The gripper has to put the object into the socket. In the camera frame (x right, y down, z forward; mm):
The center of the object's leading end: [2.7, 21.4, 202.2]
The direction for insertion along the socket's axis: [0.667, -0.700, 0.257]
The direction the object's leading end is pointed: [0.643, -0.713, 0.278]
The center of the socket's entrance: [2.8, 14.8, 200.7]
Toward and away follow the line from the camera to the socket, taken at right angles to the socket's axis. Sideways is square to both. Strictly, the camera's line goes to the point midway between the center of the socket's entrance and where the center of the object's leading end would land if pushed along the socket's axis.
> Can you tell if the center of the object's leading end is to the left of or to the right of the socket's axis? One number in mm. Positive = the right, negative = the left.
4.2
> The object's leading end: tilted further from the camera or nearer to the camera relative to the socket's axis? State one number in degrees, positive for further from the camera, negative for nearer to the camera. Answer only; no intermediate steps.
1
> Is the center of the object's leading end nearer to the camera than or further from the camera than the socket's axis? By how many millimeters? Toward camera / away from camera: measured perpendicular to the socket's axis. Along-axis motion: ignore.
Further, 3.0 mm
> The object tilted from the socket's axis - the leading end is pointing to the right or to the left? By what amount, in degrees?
Left, 2°
